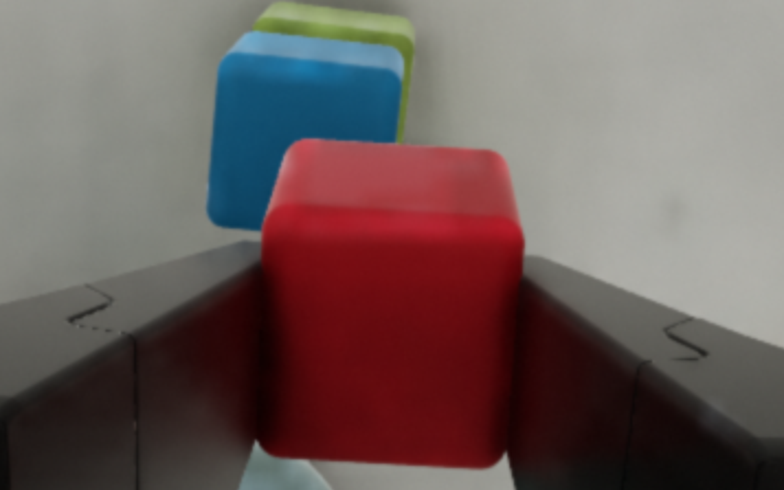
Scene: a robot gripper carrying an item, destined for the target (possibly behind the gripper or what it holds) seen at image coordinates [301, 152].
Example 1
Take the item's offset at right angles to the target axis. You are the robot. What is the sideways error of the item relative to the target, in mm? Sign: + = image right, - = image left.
+13.4 mm

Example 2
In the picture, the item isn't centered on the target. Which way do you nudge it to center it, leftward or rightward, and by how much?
Leftward, 13.4 mm

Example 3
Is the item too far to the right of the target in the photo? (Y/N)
Y

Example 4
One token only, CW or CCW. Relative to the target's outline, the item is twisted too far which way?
CCW

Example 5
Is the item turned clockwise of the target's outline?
No.

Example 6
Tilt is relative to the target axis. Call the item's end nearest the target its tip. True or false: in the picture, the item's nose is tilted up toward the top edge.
True

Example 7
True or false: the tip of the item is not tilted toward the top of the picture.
False

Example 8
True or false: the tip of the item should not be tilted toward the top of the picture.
True

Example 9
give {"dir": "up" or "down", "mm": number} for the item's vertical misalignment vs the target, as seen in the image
{"dir": "down", "mm": 2.6}

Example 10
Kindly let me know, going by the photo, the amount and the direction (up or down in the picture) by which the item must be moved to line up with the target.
Up, 2.6 mm

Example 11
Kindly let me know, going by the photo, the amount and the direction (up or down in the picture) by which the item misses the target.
Down, 2.6 mm
